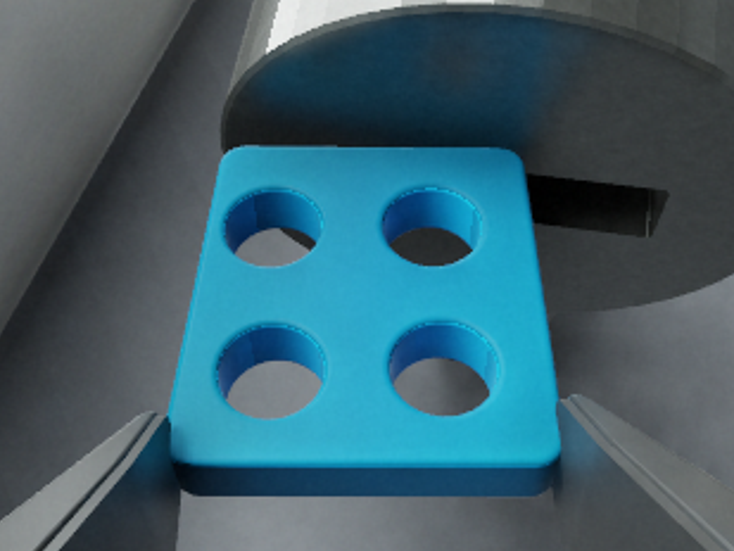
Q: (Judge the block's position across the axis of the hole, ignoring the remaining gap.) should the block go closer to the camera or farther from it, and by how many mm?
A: farther from the camera, 7 mm
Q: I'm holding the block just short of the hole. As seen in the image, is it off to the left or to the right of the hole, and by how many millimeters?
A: To the left, 17 mm
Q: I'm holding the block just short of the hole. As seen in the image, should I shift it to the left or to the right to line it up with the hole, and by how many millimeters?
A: To the right, 17 mm
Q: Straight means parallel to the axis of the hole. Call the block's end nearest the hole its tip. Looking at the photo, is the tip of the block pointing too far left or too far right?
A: It's pointing too far left.
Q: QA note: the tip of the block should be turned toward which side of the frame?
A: Right
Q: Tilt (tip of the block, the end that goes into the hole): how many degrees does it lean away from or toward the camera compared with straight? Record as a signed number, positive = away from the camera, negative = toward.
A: 10°
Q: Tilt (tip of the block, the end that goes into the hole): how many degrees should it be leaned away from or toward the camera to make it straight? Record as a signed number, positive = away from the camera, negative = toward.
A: -10°
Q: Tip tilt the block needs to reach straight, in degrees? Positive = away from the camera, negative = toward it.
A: -10°
